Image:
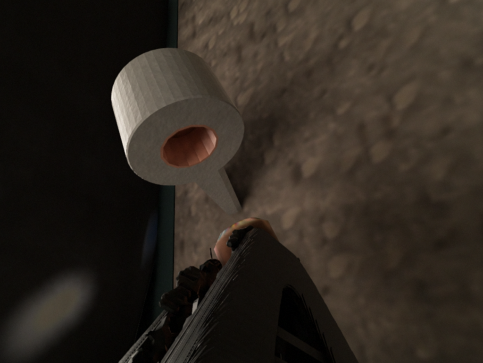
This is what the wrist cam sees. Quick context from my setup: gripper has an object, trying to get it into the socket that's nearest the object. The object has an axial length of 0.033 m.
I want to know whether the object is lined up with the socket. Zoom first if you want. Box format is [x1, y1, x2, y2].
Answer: [110, 110, 330, 330]
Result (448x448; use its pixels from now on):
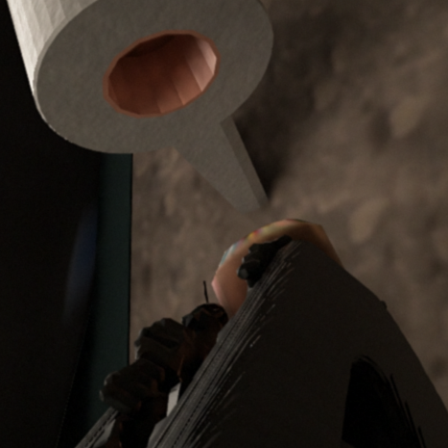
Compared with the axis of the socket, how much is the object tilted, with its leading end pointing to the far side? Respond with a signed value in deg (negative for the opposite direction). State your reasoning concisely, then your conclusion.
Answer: If it were straight, the object would be seen about 68° from end-on
It's seen about 74° from end-on
Its back end leans 74 - 68 = 6° to the far side, so its leading end points to the near side
=> -6
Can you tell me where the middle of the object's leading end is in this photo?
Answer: [261, 241]
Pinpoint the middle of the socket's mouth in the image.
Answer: [163, 76]
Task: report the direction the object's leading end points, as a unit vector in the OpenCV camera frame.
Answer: [-0.43, -0.80, 0.42]
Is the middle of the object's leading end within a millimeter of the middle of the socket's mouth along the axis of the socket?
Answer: no
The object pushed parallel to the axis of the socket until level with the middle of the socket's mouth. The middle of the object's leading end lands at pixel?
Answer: [180, 69]
